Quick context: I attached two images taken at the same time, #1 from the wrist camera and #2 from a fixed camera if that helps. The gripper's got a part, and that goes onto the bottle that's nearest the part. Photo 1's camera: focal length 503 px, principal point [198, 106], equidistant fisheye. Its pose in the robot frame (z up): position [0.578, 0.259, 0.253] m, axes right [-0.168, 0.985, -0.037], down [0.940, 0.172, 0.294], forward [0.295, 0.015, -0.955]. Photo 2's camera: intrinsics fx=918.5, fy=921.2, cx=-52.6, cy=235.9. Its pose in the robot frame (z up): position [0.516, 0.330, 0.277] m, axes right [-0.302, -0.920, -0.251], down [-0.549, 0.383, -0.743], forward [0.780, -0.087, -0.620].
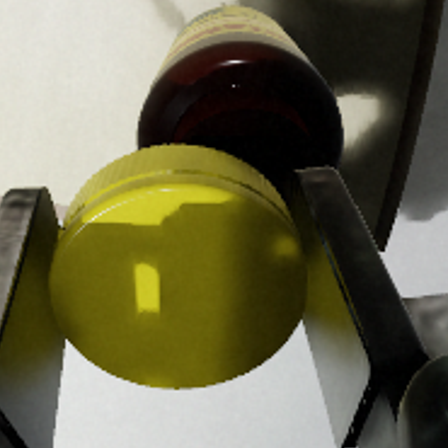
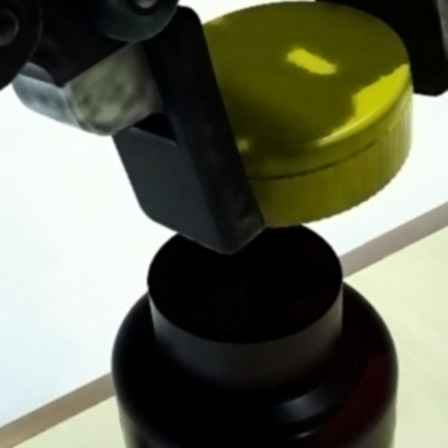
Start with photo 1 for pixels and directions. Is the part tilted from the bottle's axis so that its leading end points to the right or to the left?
left
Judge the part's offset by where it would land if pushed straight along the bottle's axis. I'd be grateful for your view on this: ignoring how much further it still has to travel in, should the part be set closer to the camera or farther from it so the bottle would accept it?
closer
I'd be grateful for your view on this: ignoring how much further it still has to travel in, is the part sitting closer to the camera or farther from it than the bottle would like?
farther
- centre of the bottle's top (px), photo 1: [245, 184]
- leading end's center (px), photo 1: [177, 253]
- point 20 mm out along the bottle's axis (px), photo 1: [250, 236]
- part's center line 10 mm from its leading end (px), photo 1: [178, 287]
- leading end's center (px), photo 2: [277, 141]
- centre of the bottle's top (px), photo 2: [241, 274]
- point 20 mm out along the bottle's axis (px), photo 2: [234, 183]
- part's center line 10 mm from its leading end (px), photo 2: [271, 93]
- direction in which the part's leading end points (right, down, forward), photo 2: [0.32, 0.69, 0.65]
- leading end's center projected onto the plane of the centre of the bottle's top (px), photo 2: [280, 230]
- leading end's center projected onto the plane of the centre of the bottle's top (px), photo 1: [184, 200]
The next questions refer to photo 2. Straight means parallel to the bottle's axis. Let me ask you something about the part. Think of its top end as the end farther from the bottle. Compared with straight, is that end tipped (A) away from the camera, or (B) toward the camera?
B
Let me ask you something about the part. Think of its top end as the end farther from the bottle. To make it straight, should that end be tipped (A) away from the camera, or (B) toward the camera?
A
